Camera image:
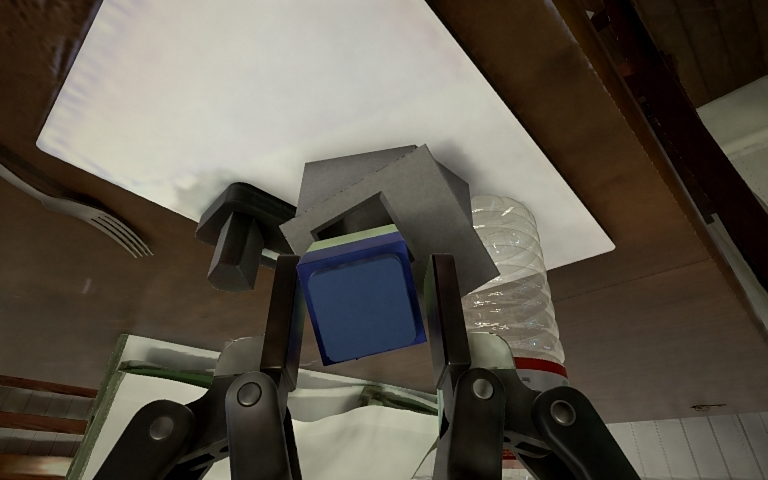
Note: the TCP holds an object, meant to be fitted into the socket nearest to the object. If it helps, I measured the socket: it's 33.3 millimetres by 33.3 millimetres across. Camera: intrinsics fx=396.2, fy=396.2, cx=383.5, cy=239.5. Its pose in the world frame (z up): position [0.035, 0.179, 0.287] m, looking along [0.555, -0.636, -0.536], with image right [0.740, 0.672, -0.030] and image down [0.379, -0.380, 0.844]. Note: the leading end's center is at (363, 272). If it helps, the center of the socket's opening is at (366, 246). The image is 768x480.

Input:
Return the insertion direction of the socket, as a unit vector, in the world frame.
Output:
[0.52, -0.68, -0.52]
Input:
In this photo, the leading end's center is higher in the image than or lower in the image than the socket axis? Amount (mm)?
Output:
Lower, 10.0 mm
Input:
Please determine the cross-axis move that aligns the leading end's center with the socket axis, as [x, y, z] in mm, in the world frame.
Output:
[-2.6, 4.6, -8.6]
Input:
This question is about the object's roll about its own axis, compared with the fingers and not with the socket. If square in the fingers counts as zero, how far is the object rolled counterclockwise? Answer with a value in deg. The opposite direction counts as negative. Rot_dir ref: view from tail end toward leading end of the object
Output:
13.3
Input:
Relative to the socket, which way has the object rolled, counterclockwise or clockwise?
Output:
Clockwise
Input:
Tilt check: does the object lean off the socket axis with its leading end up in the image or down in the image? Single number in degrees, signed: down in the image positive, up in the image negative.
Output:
-10.7
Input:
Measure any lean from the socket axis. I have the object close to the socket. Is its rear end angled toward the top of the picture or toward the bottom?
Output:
Bottom
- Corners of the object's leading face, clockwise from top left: (312, 242), (394, 223), (411, 301), (332, 320)
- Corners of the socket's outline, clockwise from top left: (309, 231), (381, 190), (422, 261), (351, 303)
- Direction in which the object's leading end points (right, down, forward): [-0.05, -0.17, 0.98]
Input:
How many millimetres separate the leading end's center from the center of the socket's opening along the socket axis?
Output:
Can't tell exactly when looking along the axis: roughly 3 to 20 mm. A look from the side would settle it.
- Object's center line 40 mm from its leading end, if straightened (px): (363, 281)
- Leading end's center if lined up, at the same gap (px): (366, 246)
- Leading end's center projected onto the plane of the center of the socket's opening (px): (363, 271)
